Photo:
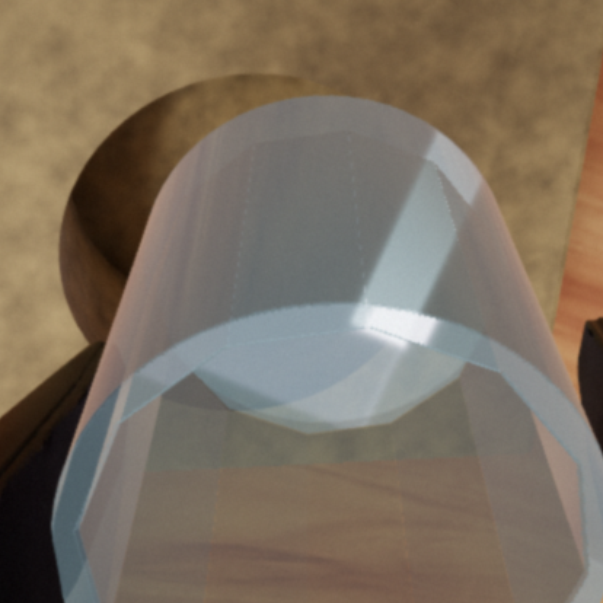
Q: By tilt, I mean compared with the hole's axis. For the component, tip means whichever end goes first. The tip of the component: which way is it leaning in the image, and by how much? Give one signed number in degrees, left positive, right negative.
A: -9°
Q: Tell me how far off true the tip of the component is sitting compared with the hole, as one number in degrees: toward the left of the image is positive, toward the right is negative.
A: -9°
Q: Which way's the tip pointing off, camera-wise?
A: Away from the camera.
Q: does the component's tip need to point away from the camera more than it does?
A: no
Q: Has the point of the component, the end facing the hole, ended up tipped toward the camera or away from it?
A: Away from it
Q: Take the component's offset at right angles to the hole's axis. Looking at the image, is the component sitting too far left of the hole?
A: No
